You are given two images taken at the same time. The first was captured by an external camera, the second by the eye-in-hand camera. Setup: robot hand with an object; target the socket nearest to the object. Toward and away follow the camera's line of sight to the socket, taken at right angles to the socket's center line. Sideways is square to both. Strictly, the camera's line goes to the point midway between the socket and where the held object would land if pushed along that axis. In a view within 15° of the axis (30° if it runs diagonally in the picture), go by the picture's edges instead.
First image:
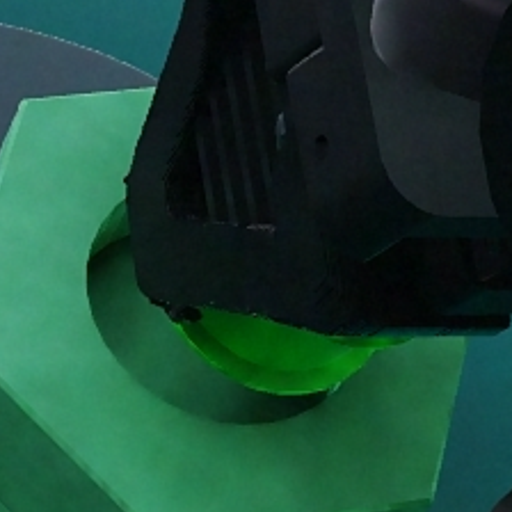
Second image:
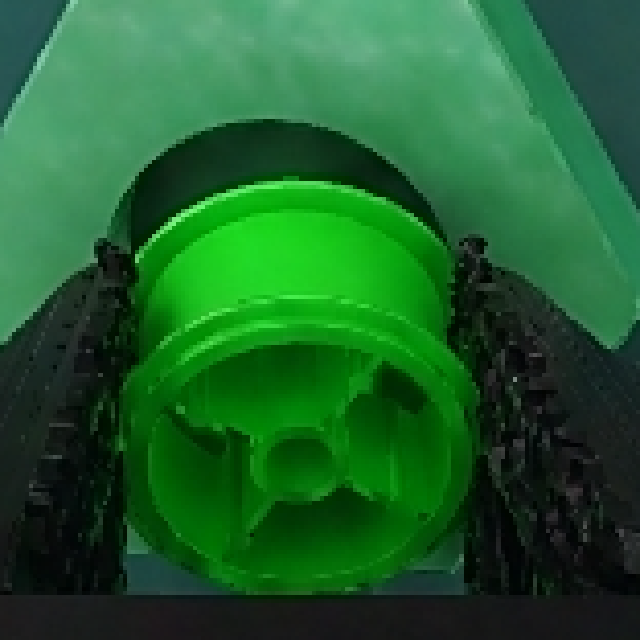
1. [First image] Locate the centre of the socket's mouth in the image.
[225, 296]
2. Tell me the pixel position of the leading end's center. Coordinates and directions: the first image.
[262, 265]
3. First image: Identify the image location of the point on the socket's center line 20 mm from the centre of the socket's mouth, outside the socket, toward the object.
[273, 214]
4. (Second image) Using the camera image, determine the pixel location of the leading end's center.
[292, 322]
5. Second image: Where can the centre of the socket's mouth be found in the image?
[277, 290]
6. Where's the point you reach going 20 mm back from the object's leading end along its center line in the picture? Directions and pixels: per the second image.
[299, 453]
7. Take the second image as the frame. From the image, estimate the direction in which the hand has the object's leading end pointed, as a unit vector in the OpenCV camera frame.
[-0.04, -0.60, 0.80]
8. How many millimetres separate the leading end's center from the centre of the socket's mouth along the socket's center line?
7 mm
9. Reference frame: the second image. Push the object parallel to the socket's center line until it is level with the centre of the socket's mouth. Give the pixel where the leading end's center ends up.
[303, 292]
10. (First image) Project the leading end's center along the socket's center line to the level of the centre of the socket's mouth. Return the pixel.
[245, 294]
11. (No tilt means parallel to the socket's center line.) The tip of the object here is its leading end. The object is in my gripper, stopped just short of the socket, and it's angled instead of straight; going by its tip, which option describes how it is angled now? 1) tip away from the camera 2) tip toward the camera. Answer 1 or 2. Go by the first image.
1
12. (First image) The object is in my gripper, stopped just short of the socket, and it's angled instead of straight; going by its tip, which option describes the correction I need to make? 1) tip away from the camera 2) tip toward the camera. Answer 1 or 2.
2
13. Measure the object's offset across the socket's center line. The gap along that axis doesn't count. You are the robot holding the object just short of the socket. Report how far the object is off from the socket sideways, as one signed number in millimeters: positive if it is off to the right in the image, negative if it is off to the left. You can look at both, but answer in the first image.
+2 mm
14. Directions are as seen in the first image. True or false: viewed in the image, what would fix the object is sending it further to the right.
False
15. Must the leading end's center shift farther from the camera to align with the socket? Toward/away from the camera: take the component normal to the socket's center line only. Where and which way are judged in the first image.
No
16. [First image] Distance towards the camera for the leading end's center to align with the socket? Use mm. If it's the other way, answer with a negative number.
+2
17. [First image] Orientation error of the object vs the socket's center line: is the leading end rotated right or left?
Left
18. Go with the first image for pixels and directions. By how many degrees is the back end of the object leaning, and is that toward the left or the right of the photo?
15.3°, toward the right.
